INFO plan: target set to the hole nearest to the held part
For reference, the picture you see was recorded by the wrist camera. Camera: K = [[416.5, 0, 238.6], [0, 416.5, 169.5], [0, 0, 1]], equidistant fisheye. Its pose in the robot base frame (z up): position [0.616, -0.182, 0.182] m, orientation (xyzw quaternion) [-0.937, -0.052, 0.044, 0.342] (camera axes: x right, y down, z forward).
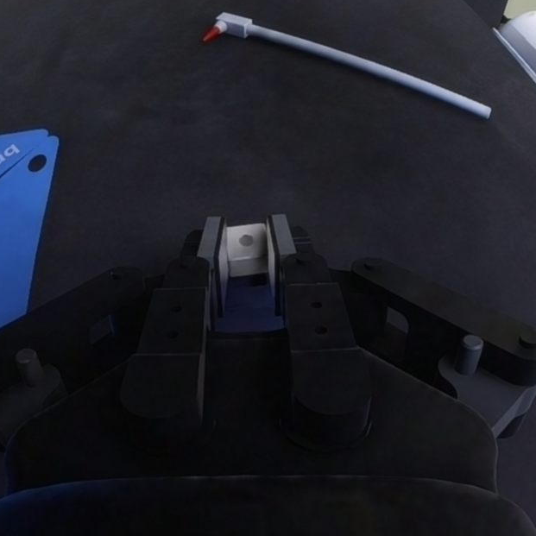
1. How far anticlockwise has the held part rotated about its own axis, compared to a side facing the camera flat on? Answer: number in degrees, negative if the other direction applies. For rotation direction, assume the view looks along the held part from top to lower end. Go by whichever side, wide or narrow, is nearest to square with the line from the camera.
4
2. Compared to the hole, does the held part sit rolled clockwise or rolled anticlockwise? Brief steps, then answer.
Across its lower end, its midline runs from (227, 261) to (267, 256)
Matched to the hole, that would run from (227, 259) to (268, 257)
So it's rolled about 5° anticlockwise
Answer: Anticlockwise
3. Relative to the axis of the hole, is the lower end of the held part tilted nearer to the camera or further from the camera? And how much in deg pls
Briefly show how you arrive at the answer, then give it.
If it were straight, the held part would be seen about 28° from end-on
It's seen about 36° from end-on
Its top leans 36 - 28 = 8° further from the camera, so its lower end points nearer to the camera
Answer: 8 degrees nearer
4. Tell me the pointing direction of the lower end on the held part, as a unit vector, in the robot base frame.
[0.03, -0.14, -0.99]
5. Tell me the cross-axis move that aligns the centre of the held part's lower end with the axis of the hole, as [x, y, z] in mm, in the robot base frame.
[-1.0, -2.9, 0.0]
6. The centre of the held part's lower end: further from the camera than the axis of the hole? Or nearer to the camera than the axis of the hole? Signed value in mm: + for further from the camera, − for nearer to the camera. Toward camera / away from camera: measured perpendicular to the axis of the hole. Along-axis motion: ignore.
2.7
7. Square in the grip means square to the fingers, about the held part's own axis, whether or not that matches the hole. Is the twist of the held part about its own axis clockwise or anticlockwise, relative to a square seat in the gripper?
Anticlockwise
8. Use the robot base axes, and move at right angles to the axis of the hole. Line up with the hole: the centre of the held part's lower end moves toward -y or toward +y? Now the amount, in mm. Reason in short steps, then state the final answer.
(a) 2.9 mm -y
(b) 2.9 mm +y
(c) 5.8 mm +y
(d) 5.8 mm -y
Move to the right ≈ -1.5 mm, along [0.98, 0.18, 0.00]
Move further from the camera ≈ -2.7 mm, along [-0.18, 0.98, 0.00]
y: -1.5 × 0.18 + -2.7 × 0.98 = -2.9 mm
Answer: a
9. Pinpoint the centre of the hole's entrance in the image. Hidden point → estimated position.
(244, 267)
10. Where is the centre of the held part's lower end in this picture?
(247, 258)
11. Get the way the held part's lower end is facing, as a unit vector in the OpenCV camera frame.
[0.06, 0.75, 0.66]
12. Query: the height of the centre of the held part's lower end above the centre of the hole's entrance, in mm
2.4
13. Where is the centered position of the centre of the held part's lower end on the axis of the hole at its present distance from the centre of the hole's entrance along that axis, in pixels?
(244, 264)
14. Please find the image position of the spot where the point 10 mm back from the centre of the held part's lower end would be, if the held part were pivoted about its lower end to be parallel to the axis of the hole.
(247, 246)
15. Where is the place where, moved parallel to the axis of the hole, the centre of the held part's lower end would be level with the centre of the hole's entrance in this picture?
(247, 261)
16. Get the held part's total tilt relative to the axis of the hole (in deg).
8
